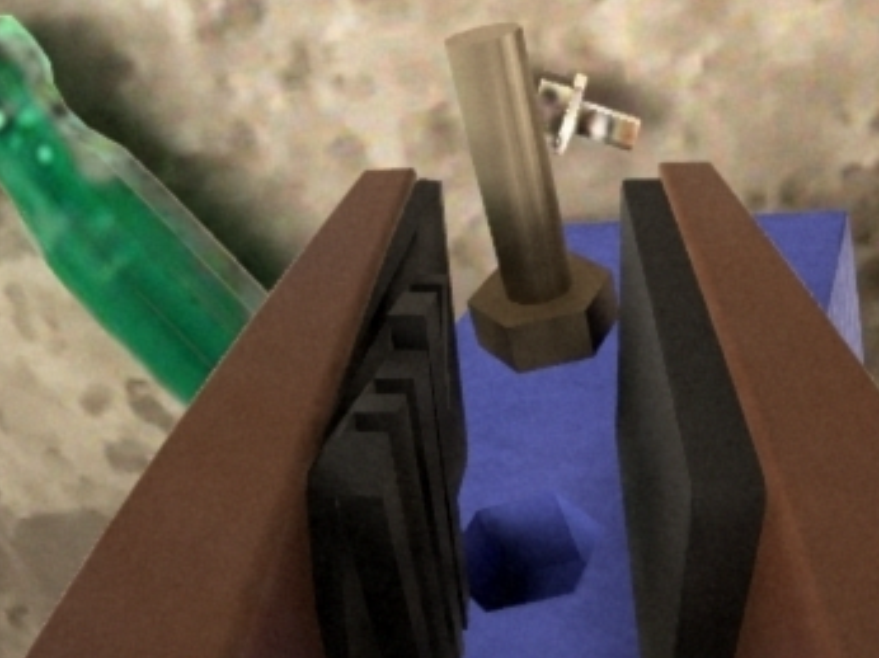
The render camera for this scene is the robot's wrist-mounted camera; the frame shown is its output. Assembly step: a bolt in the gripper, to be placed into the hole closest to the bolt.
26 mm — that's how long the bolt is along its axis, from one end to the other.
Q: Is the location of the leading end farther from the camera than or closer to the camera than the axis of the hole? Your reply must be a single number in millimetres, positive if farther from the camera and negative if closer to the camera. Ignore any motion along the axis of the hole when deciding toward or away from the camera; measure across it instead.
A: -5.0

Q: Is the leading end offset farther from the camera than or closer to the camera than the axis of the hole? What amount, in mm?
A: 5.0 mm closer
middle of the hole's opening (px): (521, 549)
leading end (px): (549, 330)
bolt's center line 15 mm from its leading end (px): (512, 170)
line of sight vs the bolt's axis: 58 degrees
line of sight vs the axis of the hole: 45 degrees
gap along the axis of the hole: 28.3 mm
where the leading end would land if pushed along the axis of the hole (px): (622, 544)
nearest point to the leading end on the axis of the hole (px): (430, 345)
